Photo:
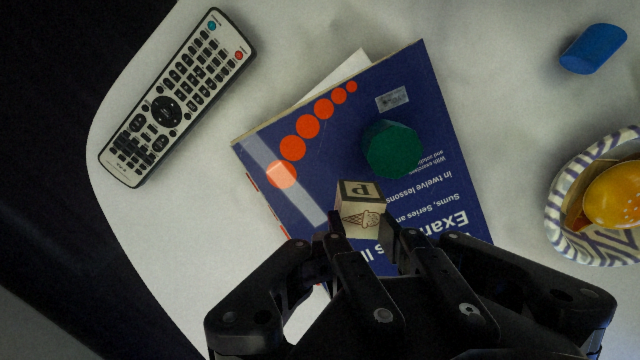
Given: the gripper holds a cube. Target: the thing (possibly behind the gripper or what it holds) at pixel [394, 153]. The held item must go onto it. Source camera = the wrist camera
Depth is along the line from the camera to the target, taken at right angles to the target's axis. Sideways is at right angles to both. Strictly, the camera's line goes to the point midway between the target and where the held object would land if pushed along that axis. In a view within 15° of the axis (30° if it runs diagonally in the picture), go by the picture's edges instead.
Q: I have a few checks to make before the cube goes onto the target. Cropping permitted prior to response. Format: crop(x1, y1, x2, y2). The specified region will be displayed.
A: crop(260, 40, 490, 270)
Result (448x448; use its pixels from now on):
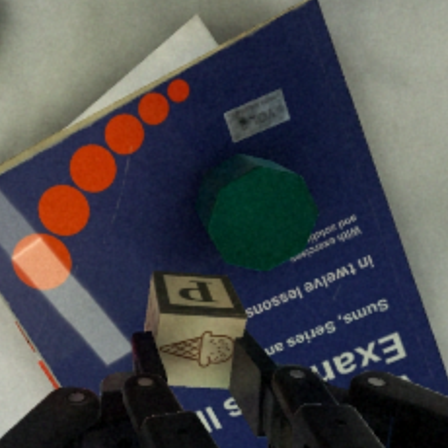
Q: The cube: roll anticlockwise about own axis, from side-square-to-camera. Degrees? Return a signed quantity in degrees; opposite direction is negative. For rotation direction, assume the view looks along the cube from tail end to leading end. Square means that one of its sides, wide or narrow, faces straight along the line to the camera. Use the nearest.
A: -22
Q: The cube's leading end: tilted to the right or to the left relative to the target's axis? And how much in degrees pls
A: 1° left
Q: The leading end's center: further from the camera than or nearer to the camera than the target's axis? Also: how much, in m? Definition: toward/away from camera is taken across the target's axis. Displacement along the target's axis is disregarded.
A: 0.0177 m further
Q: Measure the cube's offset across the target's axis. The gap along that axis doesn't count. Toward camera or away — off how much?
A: 17.7 mm away from the camera.
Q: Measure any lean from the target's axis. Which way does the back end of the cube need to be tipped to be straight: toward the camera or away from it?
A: The back end needs to be tipped toward the camera.
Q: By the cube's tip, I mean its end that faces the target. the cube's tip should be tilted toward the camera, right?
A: no
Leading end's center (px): (184, 307)
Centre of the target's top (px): (262, 221)
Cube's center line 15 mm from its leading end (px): (190, 329)
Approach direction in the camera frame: [0.05, -0.35, 0.94]
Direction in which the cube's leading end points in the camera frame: [-0.02, -0.45, 0.89]
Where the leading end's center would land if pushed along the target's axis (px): (183, 304)
